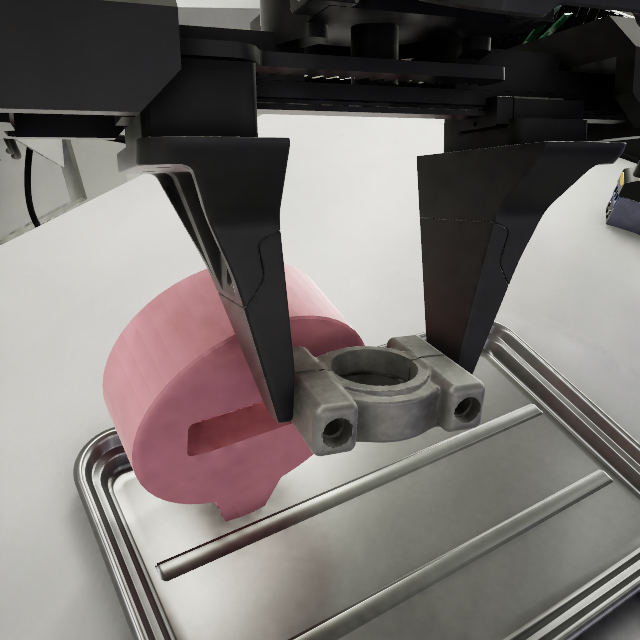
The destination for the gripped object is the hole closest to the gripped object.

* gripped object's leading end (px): (343, 360)
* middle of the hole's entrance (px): (260, 418)
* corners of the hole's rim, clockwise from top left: (188, 424), (329, 380), (321, 413), (186, 459)
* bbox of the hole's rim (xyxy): [186, 380, 329, 459]
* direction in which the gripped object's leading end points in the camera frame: [-0.36, -0.34, 0.87]
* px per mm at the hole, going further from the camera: 1.7
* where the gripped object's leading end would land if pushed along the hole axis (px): (322, 333)

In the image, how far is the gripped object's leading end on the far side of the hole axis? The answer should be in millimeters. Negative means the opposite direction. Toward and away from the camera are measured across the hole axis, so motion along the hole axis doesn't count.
-19

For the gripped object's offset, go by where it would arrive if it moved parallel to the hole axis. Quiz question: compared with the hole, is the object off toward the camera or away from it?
Toward it

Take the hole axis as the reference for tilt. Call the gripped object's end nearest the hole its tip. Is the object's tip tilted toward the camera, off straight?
No.

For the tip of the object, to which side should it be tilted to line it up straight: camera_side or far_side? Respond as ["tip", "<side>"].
["tip", "camera_side"]

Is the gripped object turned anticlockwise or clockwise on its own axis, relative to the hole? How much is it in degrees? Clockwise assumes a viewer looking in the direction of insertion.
2.6° clockwise

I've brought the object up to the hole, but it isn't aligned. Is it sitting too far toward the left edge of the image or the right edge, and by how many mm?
The right edge, 32 mm
